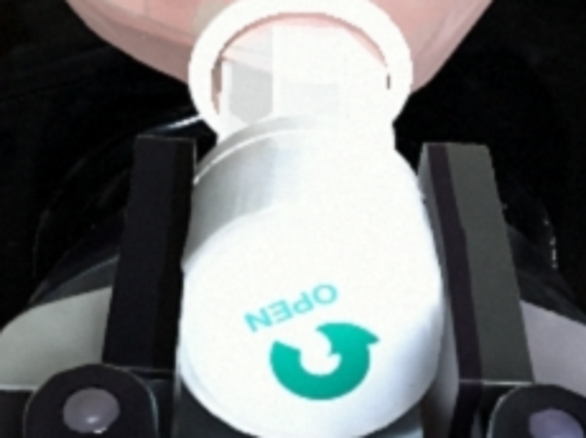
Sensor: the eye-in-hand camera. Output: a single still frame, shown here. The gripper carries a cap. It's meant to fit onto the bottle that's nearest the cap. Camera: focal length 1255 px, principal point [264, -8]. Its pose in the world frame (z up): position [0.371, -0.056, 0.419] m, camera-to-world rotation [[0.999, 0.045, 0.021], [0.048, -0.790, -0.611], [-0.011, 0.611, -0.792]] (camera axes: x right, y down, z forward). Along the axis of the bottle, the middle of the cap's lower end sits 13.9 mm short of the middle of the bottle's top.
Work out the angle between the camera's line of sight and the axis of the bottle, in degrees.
46
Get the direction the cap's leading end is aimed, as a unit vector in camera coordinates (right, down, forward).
[-0.01, -0.33, 0.94]
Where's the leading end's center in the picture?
[303, 229]
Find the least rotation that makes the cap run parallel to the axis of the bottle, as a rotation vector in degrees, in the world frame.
[18, -1, 0]
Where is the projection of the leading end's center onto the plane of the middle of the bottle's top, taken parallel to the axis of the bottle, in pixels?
[302, 148]
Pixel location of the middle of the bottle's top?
[304, 177]
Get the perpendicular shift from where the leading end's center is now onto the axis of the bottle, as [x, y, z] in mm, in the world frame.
[0.6, -5.4, 0.0]
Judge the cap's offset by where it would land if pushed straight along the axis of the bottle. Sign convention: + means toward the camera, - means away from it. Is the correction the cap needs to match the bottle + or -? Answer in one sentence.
The correction is -.
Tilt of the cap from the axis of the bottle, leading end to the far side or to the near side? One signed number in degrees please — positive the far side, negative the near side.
18
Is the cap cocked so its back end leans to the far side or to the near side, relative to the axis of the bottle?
near side
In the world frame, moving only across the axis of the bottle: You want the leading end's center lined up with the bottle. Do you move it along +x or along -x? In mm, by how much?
0.6 mm +x
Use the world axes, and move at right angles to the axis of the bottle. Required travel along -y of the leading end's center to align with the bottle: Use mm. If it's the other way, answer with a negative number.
5.4
